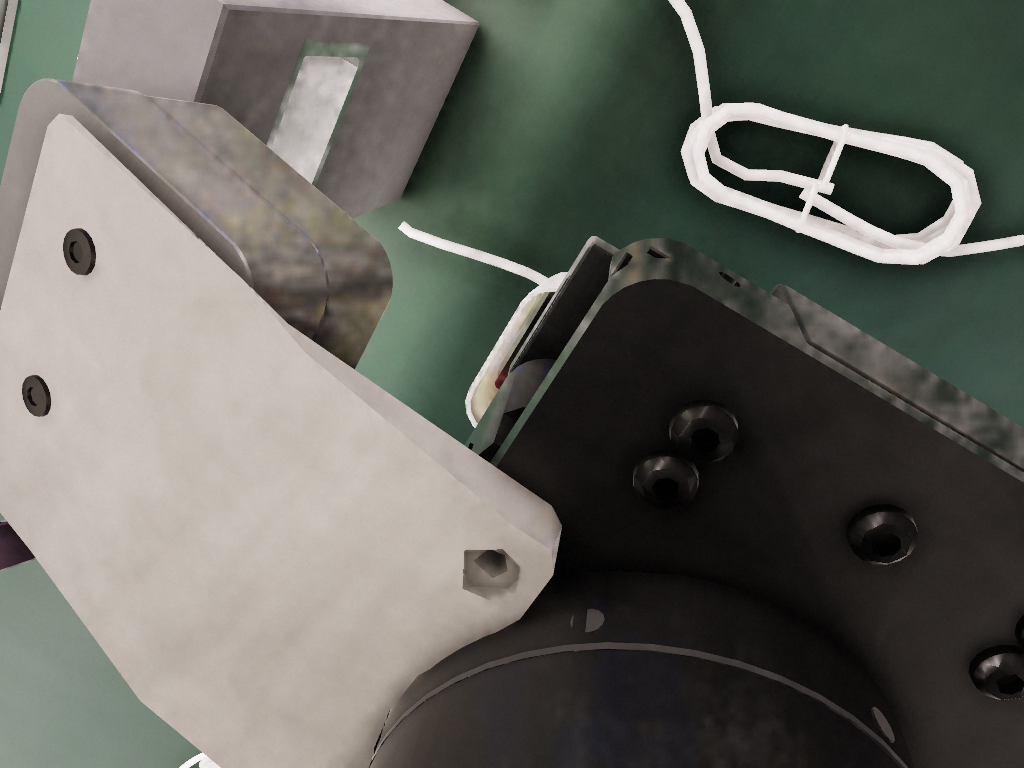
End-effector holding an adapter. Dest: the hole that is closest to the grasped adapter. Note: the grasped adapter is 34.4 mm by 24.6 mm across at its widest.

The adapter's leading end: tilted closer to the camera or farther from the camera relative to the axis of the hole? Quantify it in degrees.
Closer, 0.7°
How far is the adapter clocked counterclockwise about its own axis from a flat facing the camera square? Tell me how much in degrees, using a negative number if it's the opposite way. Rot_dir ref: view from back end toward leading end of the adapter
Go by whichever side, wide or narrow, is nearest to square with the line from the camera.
17.3
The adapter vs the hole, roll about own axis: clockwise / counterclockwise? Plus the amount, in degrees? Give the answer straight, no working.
Clockwise, 6.9°
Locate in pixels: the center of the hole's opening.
[305, 134]
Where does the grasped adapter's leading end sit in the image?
[507, 333]
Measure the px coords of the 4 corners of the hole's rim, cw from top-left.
[304, 55], [363, 54], [306, 197], [246, 217]
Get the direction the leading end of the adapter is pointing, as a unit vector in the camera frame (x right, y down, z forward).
[-0.85, -0.53, 0.02]
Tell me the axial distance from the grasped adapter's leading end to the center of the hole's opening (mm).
58 mm
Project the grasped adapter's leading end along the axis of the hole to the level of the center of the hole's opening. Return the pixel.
[273, 188]
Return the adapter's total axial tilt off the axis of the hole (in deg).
0.8°
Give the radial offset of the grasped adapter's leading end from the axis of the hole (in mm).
13 mm
